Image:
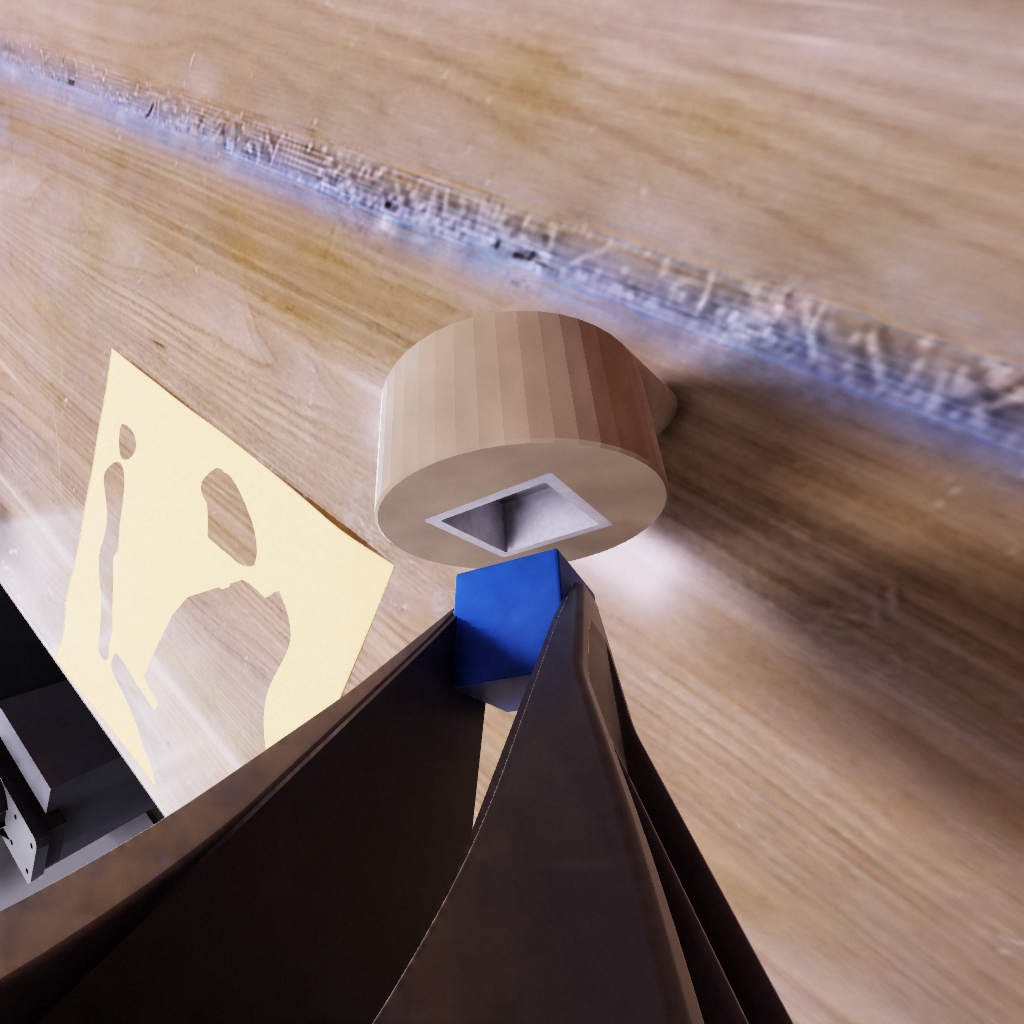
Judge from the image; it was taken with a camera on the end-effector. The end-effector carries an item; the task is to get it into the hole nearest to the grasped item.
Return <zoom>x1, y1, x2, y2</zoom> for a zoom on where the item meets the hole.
<zoom>340, 420, 620, 700</zoom>
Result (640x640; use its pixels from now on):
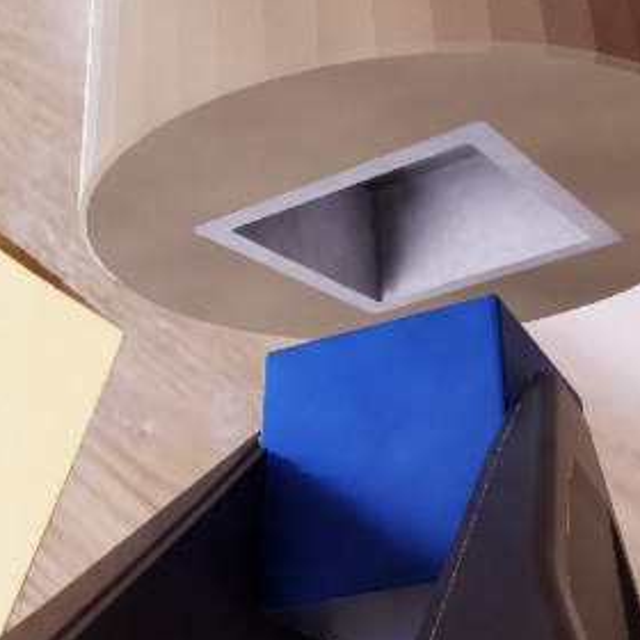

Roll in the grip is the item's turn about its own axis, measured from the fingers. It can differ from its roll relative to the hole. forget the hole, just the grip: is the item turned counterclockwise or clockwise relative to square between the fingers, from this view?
counterclockwise

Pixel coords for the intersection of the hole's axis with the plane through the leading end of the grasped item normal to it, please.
[429, 360]

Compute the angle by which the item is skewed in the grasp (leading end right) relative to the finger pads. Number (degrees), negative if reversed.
-0.9

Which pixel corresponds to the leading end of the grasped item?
[429, 374]

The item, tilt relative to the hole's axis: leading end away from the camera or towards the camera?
away

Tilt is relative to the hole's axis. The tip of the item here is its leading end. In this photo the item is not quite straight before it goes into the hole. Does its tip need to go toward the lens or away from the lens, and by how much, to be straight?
Toward the lens, 10.2°

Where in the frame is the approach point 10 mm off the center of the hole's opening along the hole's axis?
[425, 323]

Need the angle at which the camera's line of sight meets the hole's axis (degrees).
65.6°

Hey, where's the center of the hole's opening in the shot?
[417, 234]

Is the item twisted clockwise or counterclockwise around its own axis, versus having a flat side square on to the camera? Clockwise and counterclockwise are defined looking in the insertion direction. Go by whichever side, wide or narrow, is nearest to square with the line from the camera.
counterclockwise

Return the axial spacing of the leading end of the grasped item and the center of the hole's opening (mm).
14 mm

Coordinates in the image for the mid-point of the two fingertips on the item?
[415, 419]

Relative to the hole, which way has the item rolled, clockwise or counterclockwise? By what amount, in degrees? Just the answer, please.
clockwise, 6.7°

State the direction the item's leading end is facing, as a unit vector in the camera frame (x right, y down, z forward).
[-0.02, -0.81, 0.59]

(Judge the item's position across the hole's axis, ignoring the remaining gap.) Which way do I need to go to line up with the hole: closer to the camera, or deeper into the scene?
Closer to the camera.

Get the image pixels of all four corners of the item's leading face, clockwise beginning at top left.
[262, 351], [496, 289], [583, 396], [377, 441]

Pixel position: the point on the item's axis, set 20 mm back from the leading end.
[437, 567]
